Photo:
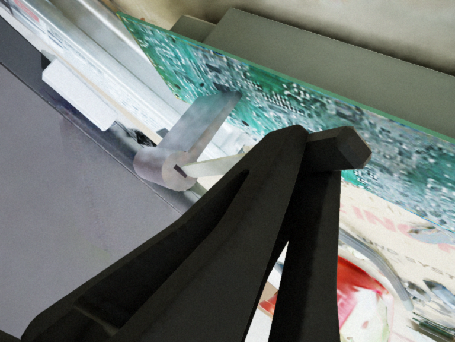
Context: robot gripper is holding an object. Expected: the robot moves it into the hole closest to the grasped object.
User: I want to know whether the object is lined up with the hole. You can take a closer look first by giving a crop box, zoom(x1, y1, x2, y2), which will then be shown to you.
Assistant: zoom(150, 130, 250, 230)
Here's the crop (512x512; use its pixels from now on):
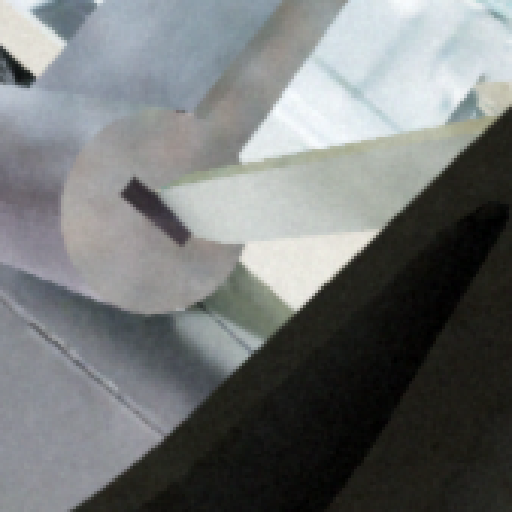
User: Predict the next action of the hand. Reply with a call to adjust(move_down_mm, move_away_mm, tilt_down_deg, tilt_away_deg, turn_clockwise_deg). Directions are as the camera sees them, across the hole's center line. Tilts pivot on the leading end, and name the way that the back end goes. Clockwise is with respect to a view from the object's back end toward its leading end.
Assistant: adjust(0.2, -0.4, 7, 4, -7)
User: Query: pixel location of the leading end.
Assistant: [176, 213]
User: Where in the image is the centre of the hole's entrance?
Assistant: [158, 211]
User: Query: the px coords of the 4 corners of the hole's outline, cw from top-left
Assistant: [134, 175], [196, 228], [181, 247], [119, 195]
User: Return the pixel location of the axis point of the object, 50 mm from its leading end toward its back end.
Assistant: [421, 178]
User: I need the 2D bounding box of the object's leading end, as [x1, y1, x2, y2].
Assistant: [152, 188, 200, 238]
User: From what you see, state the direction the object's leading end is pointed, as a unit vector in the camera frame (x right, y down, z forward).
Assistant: [-0.40, 0.05, 0.91]
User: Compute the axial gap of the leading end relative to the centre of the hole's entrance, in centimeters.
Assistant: 0.32 cm
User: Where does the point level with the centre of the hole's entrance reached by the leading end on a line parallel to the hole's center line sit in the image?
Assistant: [163, 210]
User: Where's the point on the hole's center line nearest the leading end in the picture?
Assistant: [171, 215]
